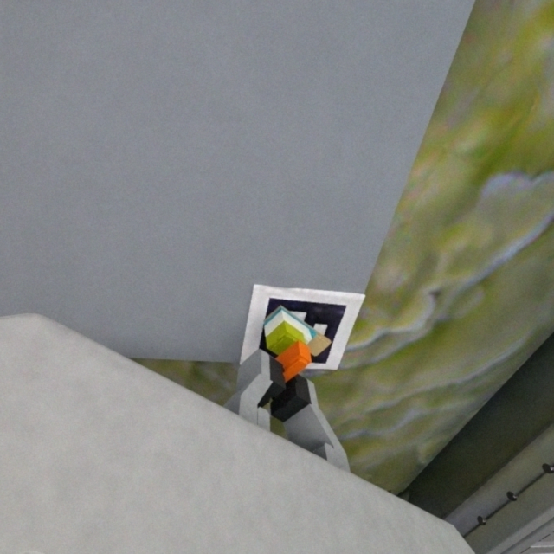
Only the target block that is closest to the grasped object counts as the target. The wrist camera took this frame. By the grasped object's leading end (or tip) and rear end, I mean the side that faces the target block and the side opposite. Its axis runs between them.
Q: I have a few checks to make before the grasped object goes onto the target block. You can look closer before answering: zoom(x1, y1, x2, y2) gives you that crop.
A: zoom(230, 310, 330, 410)
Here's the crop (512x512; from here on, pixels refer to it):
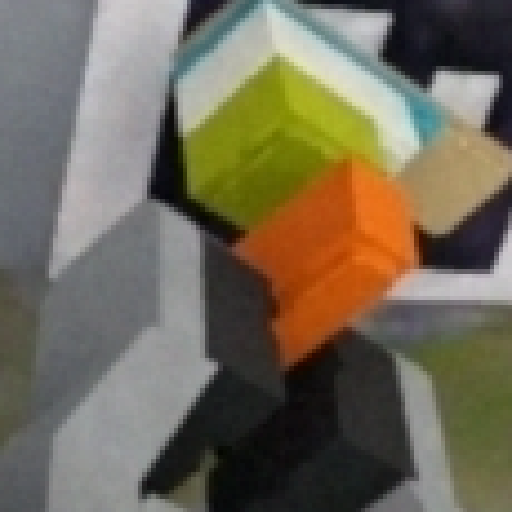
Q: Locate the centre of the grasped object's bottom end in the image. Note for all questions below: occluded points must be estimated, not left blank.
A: (267, 260)
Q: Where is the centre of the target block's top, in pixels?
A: (293, 198)
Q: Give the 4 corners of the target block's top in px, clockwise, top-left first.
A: (202, 207), (292, 128), (383, 188), (294, 264)
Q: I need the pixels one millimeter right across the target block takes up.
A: 9.3
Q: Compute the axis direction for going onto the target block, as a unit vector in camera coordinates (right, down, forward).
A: [-0.12, -0.48, 0.87]
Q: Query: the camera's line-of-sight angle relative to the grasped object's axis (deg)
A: 47°
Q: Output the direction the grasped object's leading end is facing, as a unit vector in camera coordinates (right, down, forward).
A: [-0.02, -0.51, 0.86]
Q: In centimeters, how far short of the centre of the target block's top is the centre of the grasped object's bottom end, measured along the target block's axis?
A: 1.06 cm
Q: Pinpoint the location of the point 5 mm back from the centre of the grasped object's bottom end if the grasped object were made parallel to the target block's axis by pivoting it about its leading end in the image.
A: (273, 297)
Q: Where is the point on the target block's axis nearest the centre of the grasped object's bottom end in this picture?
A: (309, 271)
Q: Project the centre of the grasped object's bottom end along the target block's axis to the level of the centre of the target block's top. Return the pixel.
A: (254, 187)
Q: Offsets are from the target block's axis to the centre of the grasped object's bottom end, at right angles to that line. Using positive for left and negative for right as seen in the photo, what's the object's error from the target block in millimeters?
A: +3.9 mm
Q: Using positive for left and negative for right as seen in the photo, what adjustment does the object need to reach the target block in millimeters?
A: -3.9 mm
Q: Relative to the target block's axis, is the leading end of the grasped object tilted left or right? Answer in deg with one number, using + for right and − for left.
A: 6
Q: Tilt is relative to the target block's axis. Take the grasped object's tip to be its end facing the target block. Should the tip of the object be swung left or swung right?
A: It should be swung left.
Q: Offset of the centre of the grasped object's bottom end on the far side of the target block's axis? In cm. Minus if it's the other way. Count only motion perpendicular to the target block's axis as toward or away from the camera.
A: -0.27
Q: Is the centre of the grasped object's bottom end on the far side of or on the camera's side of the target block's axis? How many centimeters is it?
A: camera's side, 0.27 cm
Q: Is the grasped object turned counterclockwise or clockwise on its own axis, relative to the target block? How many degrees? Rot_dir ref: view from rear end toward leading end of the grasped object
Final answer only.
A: counterclockwise, 1°
